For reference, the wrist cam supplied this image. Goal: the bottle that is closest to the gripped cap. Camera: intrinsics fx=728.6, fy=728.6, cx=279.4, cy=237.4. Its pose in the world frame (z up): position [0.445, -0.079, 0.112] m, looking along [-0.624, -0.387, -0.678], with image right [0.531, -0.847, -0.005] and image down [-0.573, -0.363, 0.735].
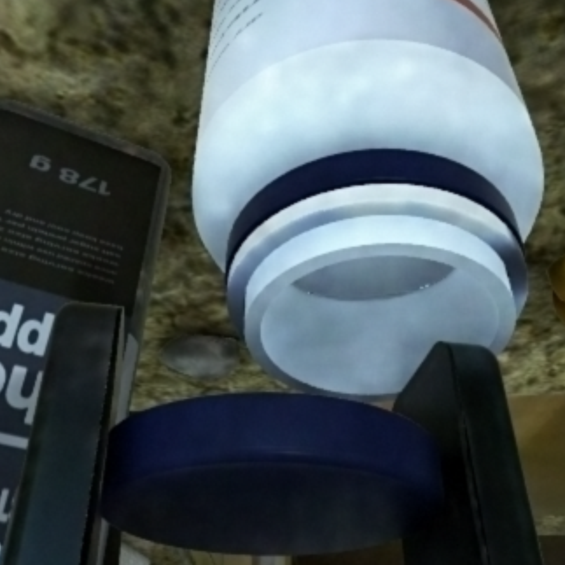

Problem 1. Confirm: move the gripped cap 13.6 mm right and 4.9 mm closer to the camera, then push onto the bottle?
Not yet. Tilt the gripped cap's tail end 7° closer to the camera, pivoting on its leading end. Then make that move, and guide it straight on.
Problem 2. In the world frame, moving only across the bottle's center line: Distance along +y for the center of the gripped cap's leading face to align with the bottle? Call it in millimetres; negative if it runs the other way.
-8.1
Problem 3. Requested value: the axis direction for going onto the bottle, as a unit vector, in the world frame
[0.00, 0.00, -1.00]
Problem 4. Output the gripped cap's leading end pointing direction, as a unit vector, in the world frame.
[0.10, 0.06, -0.99]
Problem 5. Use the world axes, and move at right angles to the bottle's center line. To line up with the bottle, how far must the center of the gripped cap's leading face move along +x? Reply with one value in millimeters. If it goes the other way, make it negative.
11.9
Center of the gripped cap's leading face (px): (269, 459)
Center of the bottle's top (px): (378, 333)
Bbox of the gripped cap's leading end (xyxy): [101, 390, 438, 507]
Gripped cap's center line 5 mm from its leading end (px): (269, 503)
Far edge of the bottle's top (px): (374, 402)
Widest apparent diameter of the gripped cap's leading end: 337 px
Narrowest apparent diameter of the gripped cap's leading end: 116 px
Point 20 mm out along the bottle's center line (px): (394, 491)
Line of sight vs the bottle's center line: 55°
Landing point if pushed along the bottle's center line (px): (271, 359)
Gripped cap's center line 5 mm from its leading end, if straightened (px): (268, 501)
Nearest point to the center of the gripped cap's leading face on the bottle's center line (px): (389, 436)
